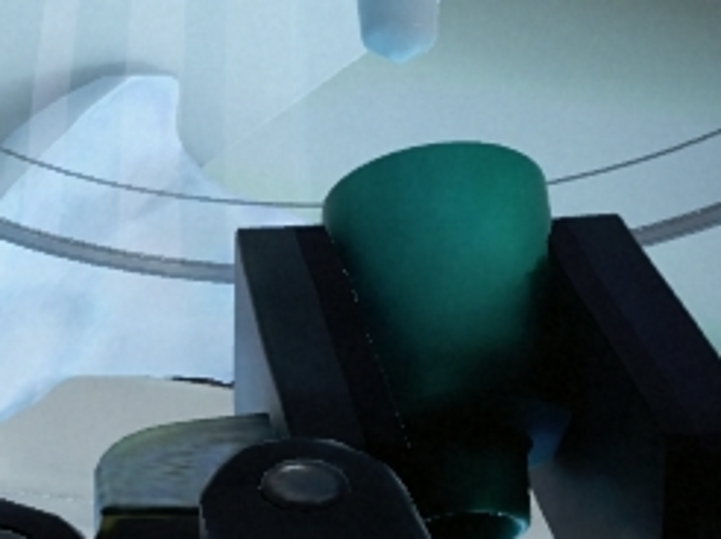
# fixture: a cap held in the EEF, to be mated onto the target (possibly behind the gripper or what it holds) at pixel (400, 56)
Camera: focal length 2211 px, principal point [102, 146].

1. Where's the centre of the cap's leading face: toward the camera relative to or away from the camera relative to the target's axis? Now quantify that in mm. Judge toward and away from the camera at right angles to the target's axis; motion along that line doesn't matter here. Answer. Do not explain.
0.0 mm
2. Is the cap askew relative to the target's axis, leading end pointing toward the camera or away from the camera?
away
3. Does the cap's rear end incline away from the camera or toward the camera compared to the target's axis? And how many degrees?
5° toward
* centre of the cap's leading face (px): [430, 190]
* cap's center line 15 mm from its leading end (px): [446, 370]
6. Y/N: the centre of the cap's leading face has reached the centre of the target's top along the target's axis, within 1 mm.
no
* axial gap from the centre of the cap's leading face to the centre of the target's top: 11.7 mm
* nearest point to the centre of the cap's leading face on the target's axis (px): [409, 192]
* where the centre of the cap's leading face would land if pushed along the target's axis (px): [421, 54]
